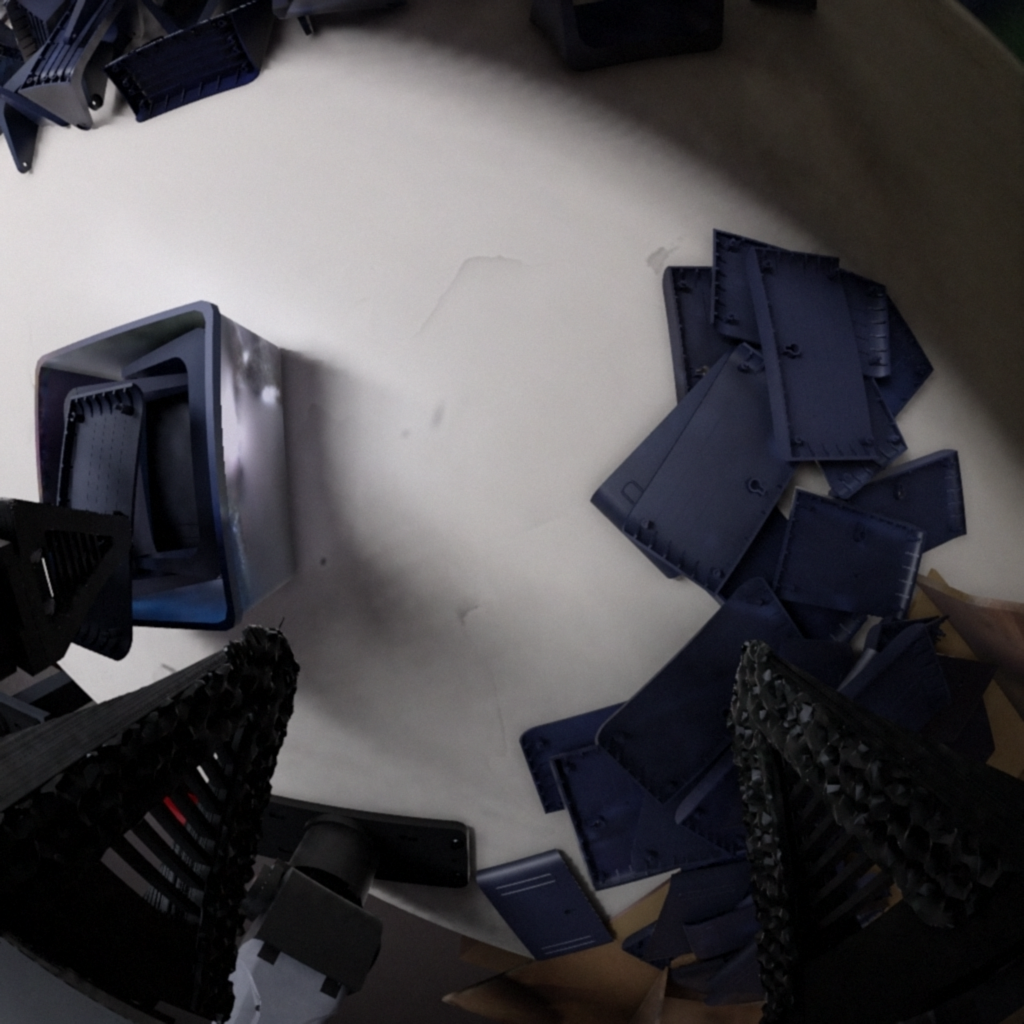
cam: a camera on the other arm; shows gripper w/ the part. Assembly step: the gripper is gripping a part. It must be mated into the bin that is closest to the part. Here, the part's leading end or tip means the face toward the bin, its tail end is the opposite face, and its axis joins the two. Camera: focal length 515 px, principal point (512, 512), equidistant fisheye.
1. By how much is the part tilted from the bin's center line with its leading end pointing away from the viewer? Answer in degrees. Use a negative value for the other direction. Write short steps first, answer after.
Leading end at (97, 519)
10 mm back along its center line: (83, 518)
If it were straight, that would be at (85, 522)
The difference has a component of 1.8 px away from the viewer
At about 1.11 px/mm, that's 1.8 / 1.11 = 1.6 mm
Its tail end leans asin(1.6 / 10) = 9° that way, so its leading end points toward the viewer
Answer: -9

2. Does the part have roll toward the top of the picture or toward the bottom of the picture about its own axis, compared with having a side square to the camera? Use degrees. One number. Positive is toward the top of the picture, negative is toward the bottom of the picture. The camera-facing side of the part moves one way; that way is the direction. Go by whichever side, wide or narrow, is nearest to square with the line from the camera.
-1

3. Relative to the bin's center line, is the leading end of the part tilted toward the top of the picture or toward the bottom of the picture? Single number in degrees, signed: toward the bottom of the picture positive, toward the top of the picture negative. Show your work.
Leading end at (97, 519)
10 mm back along its center line: (83, 518)
If it were straight, that would be at (85, 522)
The difference has a component of 3.3 px toward the top of the picture
At about 1.91 px/mm, that's 3.3 / 1.91 = 1.7 mm
Its tail end leans asin(1.7 / 10) = 10° that way, so its leading end points toward the bottom of the picture
Answer: 10

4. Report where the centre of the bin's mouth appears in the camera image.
(112, 477)

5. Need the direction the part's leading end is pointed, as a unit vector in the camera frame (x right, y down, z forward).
[0.19, 0.06, 0.98]

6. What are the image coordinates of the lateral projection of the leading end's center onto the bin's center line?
(94, 479)

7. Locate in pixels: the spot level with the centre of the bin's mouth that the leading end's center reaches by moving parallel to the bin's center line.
(116, 516)
